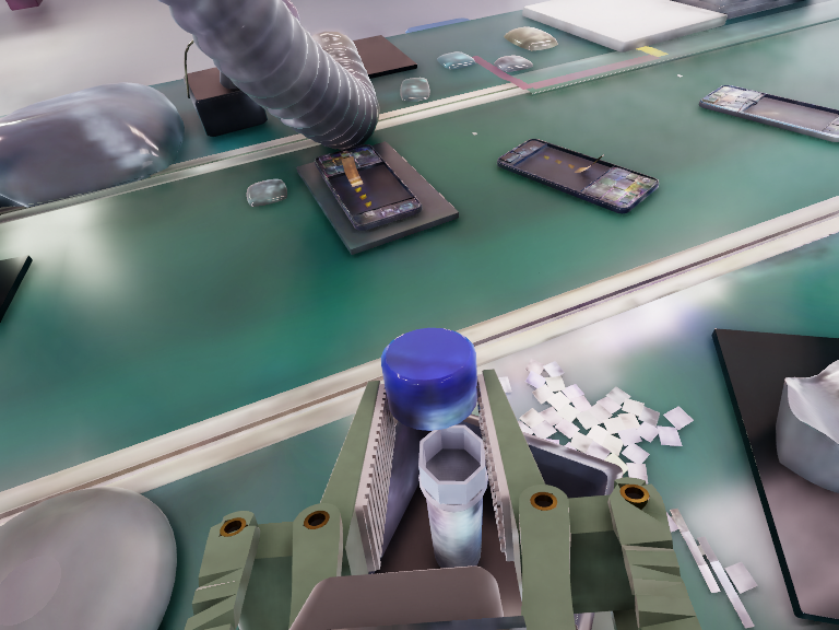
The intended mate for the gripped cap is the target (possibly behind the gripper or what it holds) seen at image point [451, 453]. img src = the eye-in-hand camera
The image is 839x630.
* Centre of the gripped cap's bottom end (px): [432, 397]
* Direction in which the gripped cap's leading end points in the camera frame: [0.09, 0.84, 0.54]

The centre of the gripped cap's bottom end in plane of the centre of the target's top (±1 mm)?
No
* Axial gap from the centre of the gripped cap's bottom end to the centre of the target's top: 29 mm
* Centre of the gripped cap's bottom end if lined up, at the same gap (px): [449, 412]

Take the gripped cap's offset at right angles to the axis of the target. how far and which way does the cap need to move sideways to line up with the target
6 mm right

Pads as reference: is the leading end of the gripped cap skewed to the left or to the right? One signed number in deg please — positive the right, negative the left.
-2

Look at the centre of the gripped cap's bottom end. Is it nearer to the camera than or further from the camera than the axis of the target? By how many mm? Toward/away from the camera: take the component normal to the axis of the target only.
Further, 8 mm

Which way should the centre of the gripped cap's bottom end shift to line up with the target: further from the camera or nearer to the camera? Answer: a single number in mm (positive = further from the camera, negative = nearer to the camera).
-8

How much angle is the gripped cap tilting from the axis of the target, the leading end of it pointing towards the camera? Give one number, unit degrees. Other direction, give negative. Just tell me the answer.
12
